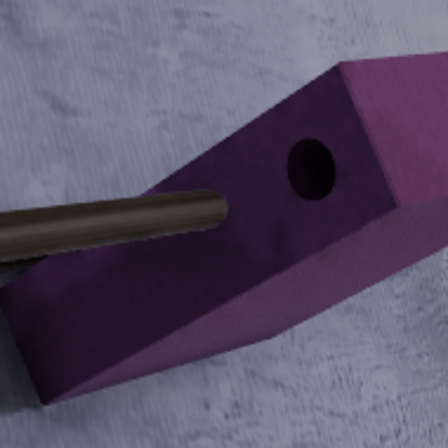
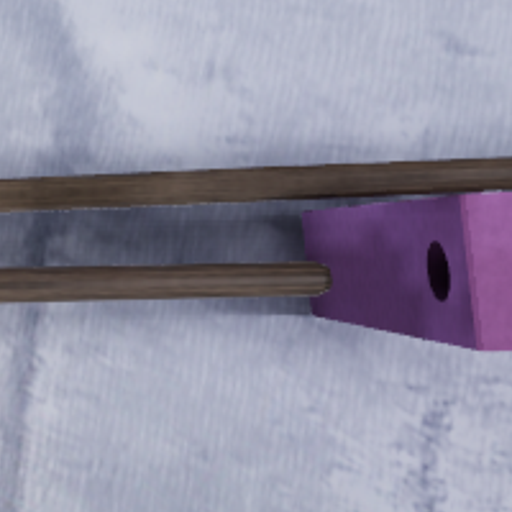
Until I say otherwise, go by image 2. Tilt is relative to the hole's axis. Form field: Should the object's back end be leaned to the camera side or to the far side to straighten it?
The back end should be leaned 4° to the far side.
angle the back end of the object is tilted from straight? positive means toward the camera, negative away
+4°
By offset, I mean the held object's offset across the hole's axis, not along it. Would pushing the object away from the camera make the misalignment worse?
Yes
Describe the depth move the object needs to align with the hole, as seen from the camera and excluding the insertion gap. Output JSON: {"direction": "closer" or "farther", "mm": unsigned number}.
{"direction": "closer", "mm": 6.4}
